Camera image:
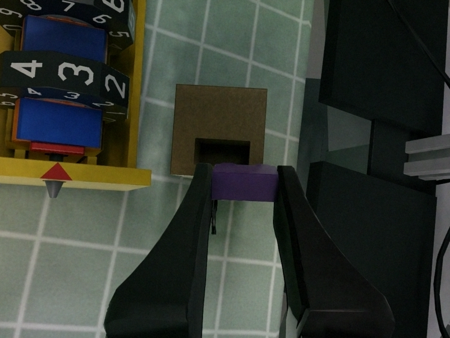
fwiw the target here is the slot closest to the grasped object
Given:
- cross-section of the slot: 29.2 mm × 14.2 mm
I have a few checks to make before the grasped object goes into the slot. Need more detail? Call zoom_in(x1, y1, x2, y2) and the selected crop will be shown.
zoom_in(140, 100, 320, 280)
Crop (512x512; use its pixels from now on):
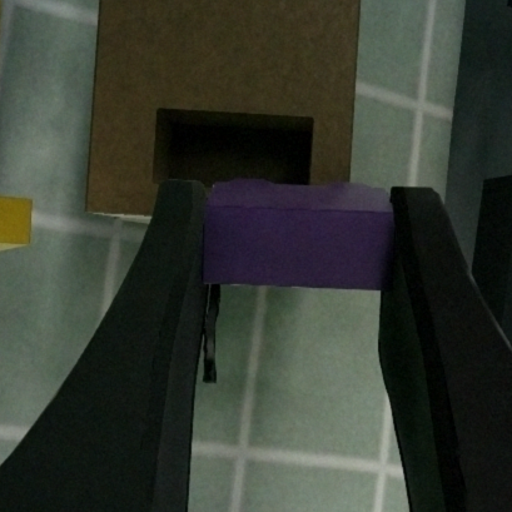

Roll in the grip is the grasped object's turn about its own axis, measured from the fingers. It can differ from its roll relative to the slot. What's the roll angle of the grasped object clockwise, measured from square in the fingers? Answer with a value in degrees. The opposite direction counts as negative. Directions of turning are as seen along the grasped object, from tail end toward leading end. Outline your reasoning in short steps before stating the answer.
Across its leading end, its midline runs from (230, 188) to (367, 193)
Square in the fingers, that would run from (230, 190) to (367, 191)
So it's rolled about 1° clockwise
Answer: 1

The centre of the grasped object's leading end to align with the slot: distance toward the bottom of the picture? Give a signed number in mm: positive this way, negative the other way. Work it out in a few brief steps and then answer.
Leading end at (298, 191), slot at (232, 150)
Gap along the axis ≈ 10.9 mm
Pushed straight in, it lands at (298, 193)
Its miss has a component of 43.1 px toward the bottom of the picture
Scale that way ≈ 5.41 px/mm
Offset = 43.1 / 5.41 = 8.0 mm
Answer: -8.0

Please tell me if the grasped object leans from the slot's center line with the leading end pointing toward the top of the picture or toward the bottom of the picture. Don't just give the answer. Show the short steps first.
Leading end at (298, 191)
30 mm back along its center line: (298, 224)
If it were straight, that would be at (300, 182)
The difference has a component of 41.7 px toward the bottom of the picture
At about 6.7 px/mm, that's 41.7 / 6.7 = 6.2 mm
Its tail end leans asin(6.2 / 30) = 12° that way, so its leading end points toward the top of the picture
Answer: Up

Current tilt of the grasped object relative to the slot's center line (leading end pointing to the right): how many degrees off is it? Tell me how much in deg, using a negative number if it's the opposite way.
0

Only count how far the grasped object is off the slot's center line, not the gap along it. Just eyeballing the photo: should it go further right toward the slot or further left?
It should go further left.

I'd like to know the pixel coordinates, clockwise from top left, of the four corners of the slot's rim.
(156, 107), (314, 117), (309, 193), (151, 183)

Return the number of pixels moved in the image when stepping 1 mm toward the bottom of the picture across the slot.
5.4

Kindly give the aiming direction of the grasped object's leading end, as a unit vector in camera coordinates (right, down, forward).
[0.05, -0.17, 0.98]
